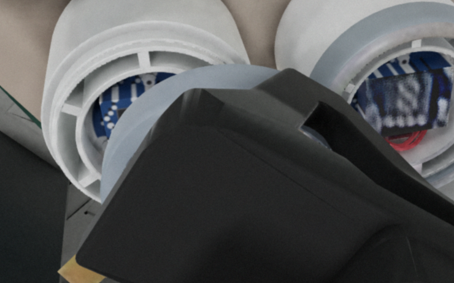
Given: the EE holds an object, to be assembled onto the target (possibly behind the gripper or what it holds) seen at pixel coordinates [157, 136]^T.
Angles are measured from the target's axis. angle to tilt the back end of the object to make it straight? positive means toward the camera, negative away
-2°
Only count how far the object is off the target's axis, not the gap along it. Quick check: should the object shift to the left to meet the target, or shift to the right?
It should shift to the left.
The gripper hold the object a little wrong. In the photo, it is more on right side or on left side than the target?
Right side
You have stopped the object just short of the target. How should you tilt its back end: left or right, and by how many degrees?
Right, 11°
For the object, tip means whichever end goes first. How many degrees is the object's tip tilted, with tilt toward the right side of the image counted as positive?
11°
